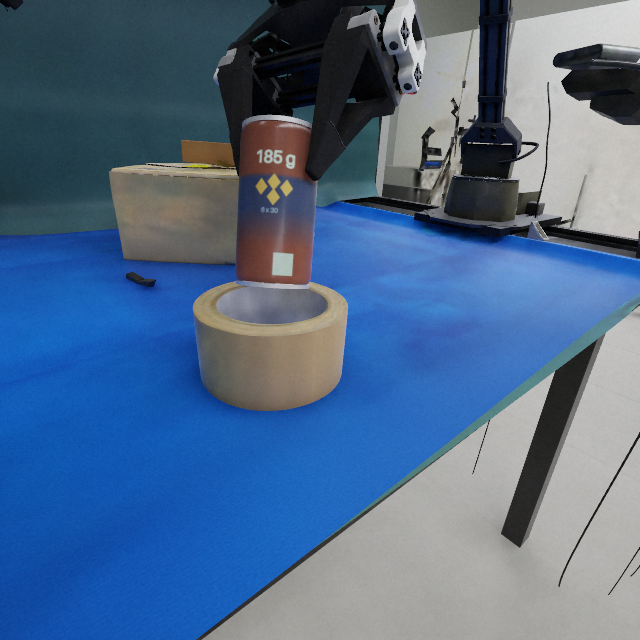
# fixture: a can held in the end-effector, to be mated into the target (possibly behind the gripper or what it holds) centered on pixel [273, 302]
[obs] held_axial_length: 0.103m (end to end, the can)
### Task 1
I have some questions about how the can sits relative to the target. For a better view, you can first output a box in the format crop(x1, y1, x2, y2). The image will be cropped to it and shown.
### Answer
crop(60, 140, 380, 460)
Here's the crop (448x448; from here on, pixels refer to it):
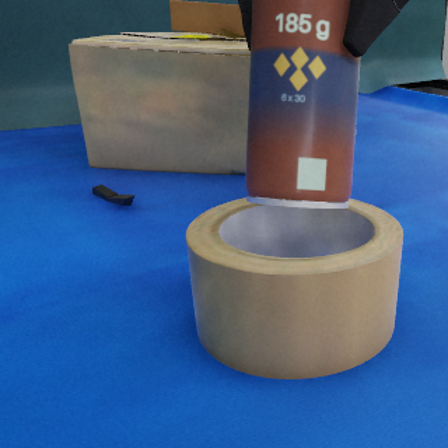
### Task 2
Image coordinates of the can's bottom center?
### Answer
(298, 204)
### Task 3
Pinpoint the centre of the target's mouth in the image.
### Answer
(298, 227)
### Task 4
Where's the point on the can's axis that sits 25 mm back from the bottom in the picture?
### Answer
(300, 153)
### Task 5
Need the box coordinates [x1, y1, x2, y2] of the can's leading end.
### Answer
[246, 199, 348, 208]
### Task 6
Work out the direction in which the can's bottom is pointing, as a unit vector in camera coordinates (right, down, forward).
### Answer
[-0.07, 0.99, 0.14]
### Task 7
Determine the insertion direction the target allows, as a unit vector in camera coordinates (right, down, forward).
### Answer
[-0.04, 0.91, 0.41]
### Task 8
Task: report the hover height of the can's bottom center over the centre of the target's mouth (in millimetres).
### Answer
11.9
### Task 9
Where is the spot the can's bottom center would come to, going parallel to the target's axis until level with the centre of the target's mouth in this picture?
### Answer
(298, 226)
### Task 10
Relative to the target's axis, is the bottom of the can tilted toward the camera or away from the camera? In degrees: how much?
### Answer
16 degrees toward
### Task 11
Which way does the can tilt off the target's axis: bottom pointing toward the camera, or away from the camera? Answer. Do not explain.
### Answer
toward
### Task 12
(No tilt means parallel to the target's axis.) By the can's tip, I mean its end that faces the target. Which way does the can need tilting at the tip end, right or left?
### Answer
Right
